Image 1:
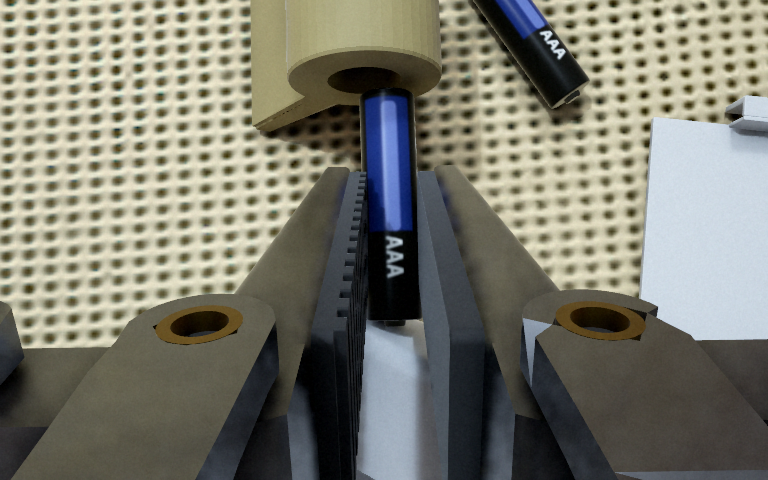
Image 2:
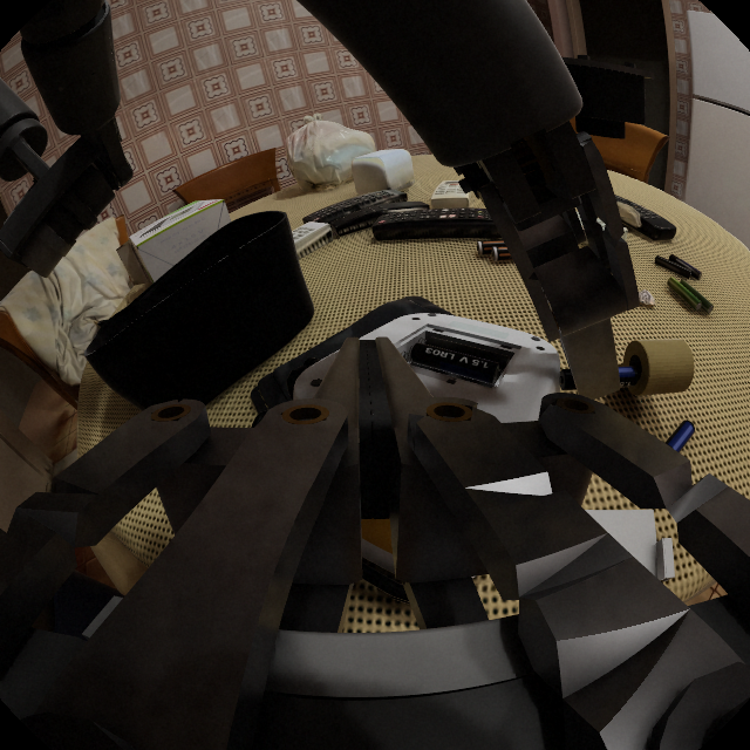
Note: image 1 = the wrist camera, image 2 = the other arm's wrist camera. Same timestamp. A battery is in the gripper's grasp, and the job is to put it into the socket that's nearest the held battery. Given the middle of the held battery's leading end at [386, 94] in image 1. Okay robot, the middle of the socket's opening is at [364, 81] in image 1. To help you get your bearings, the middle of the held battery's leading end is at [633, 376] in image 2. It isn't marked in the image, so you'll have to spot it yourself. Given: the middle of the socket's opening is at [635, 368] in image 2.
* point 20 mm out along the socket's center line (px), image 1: [368, 184]
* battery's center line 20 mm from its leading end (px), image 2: [602, 377]
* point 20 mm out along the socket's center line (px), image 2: [604, 369]
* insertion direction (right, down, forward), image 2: [0.98, -0.05, -0.22]
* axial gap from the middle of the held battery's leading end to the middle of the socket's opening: 2.1 mm
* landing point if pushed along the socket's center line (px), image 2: [636, 376]
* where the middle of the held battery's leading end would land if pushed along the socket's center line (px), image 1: [386, 83]

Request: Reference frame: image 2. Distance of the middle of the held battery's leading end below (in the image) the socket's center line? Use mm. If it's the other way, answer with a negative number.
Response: 4.3

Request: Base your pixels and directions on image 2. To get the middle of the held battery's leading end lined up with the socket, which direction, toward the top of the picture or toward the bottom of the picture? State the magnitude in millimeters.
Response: 4.3 mm up

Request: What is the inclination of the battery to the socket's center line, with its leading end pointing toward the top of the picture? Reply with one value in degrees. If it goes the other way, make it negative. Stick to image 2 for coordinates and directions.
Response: 0

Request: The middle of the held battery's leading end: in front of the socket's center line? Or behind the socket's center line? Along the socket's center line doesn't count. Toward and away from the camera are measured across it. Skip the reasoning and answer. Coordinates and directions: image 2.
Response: in front

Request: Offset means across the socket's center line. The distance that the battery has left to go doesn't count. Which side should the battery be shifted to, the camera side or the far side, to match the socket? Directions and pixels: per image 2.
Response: The far side, 1.4 mm.

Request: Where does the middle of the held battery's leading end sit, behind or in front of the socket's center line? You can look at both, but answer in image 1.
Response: behind

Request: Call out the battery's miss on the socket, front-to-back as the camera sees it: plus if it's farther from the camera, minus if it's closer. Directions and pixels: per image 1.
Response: +1.9 mm
